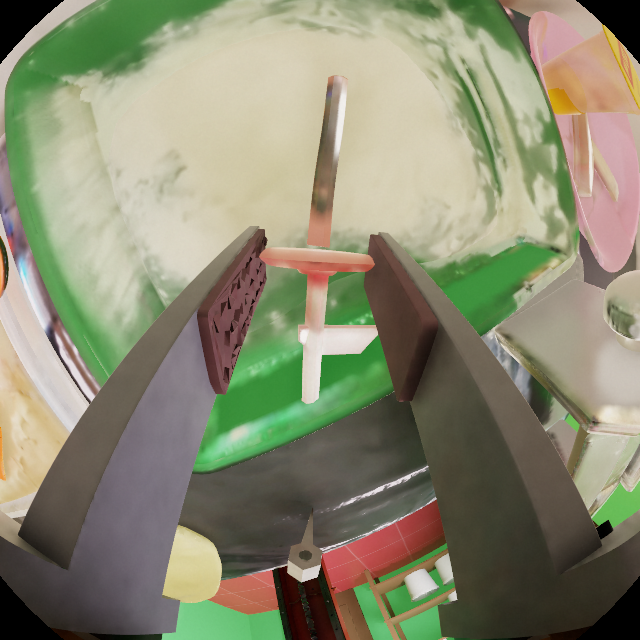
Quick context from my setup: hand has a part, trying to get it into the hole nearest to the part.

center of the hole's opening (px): (305, 555)
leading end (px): (310, 400)
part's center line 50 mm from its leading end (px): (319, 268)
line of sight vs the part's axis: 57°
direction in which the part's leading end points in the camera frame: [-0.08, 0.96, 0.28]
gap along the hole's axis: 118 mm
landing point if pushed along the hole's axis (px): (296, 548)
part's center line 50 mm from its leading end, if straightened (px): (322, 268)

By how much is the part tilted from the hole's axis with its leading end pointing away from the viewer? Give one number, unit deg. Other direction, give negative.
1

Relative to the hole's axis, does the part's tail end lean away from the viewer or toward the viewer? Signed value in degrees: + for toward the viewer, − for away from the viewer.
1

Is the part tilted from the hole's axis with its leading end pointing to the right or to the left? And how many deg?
right, 1°

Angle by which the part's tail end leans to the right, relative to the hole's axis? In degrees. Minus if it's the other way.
-1

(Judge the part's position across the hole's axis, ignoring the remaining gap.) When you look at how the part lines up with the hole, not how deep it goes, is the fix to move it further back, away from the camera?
No
